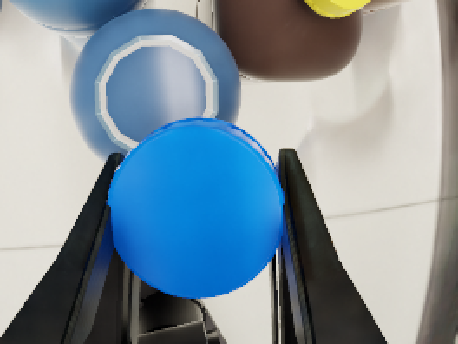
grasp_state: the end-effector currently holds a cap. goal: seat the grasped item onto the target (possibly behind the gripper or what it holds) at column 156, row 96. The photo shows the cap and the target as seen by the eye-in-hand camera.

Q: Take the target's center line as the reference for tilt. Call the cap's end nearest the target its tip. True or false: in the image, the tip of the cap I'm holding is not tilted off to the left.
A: True
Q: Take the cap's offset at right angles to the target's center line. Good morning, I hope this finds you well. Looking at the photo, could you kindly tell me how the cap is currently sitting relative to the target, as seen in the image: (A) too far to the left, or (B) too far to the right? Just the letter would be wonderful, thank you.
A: B
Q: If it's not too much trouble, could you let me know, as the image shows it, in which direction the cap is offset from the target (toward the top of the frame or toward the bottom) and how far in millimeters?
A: Toward the bottom of the frame, 26.8 mm
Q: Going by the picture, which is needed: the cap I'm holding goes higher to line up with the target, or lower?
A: higher
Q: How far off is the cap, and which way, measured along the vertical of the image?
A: 26.8 mm toward the bottom
